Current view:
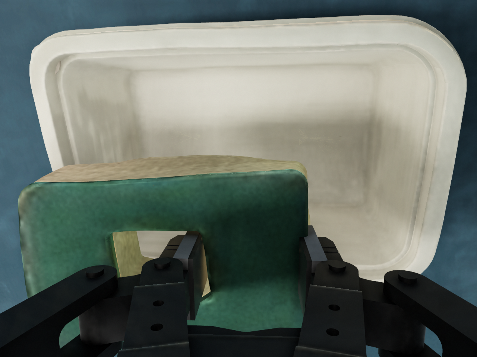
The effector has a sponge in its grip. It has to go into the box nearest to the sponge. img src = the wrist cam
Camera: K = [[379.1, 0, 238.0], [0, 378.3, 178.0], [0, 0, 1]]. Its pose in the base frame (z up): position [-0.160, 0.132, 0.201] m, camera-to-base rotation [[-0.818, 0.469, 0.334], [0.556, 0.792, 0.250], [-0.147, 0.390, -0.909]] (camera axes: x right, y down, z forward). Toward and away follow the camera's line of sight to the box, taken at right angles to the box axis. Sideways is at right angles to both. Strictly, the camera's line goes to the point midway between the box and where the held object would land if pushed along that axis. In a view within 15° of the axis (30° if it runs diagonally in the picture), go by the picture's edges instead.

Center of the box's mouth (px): (234, 174)
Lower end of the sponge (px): (184, 235)
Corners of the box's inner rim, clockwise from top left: (37, 51), (454, 39), (411, 285), (86, 264)
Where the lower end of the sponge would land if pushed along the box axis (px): (193, 217)
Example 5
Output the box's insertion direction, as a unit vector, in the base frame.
[0.00, 0.00, -1.00]
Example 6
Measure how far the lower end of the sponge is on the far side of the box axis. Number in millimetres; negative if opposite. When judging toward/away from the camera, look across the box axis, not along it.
30
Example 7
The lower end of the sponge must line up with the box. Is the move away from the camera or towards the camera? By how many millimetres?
Towards, 30 mm
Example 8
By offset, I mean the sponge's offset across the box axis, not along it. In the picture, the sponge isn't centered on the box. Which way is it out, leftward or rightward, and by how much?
Leftward, 8 mm
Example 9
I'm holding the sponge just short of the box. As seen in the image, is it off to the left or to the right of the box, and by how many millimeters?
To the left, 8 mm
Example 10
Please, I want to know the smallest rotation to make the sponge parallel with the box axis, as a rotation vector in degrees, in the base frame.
[-6, 11, 0]
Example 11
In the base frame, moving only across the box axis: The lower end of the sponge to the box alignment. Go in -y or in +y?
-y
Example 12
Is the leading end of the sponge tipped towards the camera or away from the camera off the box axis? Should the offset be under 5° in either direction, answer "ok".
Away
